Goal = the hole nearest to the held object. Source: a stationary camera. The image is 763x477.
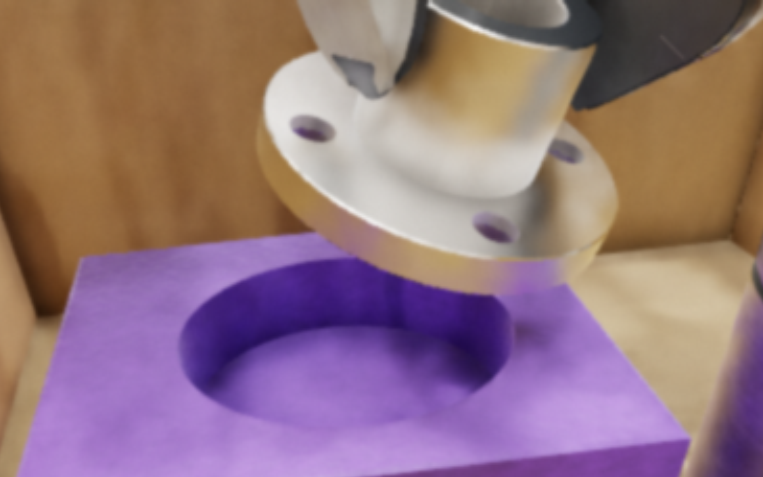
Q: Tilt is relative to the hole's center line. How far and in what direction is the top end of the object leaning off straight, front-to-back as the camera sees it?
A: 11° toward the camera

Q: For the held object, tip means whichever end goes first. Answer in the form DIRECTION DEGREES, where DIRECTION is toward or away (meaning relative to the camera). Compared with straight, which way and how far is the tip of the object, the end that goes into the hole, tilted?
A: away 11

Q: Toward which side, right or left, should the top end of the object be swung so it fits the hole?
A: left

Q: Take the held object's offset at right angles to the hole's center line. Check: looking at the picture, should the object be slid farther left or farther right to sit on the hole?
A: Farther left

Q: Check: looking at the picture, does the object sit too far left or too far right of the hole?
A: Too far right

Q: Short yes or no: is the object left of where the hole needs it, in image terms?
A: No
